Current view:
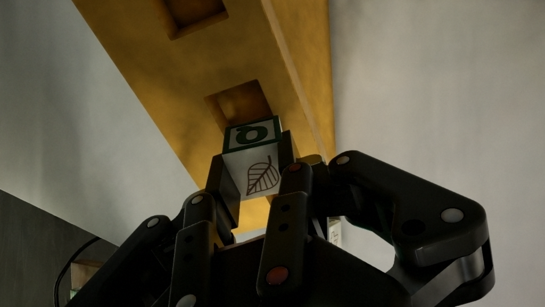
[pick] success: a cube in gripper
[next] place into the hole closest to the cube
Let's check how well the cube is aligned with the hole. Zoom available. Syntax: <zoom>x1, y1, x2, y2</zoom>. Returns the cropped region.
<zoom>180, 10, 390, 220</zoom>
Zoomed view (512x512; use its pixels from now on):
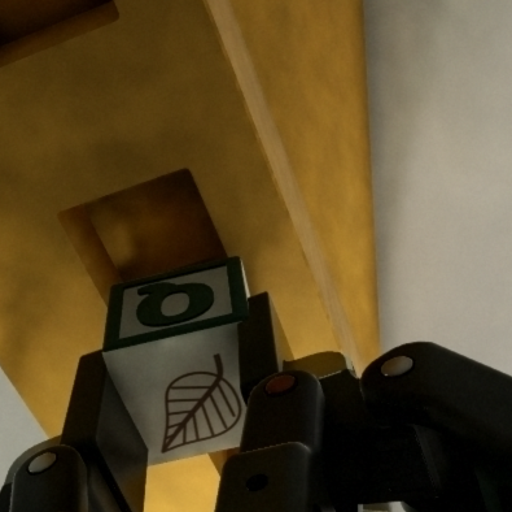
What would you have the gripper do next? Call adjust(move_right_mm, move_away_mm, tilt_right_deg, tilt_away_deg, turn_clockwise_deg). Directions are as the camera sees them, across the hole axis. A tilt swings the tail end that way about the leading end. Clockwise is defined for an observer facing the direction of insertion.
adjust(-11.7, -10.3, -3, 8, -8)
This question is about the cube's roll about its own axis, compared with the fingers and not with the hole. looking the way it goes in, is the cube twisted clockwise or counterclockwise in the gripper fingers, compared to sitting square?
clockwise
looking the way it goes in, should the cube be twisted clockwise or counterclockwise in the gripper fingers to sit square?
counterclockwise
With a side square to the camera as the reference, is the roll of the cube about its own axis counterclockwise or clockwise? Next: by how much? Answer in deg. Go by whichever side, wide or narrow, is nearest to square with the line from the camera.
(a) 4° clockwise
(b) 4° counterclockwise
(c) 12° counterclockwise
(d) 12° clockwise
c
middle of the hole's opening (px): (150, 250)
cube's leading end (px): (190, 325)
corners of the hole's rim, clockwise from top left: (54, 213), (188, 166), (241, 285), (116, 324)
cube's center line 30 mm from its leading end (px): (193, 397)
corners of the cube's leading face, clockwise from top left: (108, 283), (240, 253), (267, 365), (144, 393)
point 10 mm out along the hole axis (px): (145, 273)
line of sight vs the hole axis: 31°
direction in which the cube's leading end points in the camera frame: [-0.05, -0.50, 0.86]
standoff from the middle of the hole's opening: 13.6 mm
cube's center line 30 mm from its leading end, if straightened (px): (181, 411)
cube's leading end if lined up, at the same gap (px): (144, 281)
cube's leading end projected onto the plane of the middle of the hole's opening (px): (193, 293)
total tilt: 8°
